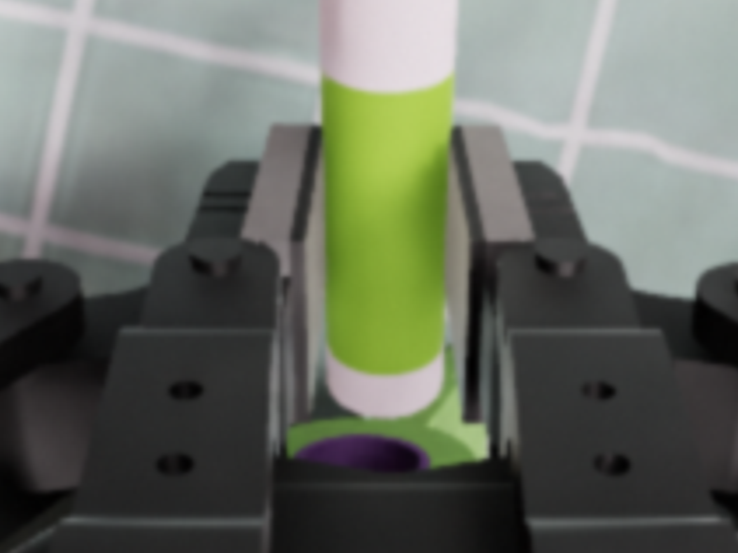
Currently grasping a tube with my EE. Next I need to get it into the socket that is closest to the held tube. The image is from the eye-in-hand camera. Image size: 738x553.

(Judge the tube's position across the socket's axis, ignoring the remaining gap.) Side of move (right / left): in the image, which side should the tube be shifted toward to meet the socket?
Left
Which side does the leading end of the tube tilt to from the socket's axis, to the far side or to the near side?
Far side
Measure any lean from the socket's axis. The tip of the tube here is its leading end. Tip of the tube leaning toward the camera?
No
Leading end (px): x=384, y=382
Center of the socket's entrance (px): x=361, y=460
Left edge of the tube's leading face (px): x=327, y=382
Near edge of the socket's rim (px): x=360, y=485
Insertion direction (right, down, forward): [-0.01, 1.00, 0.10]
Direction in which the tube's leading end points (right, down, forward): [-0.01, 0.90, 0.44]
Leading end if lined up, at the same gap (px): x=361, y=378
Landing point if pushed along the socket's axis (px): x=384, y=465
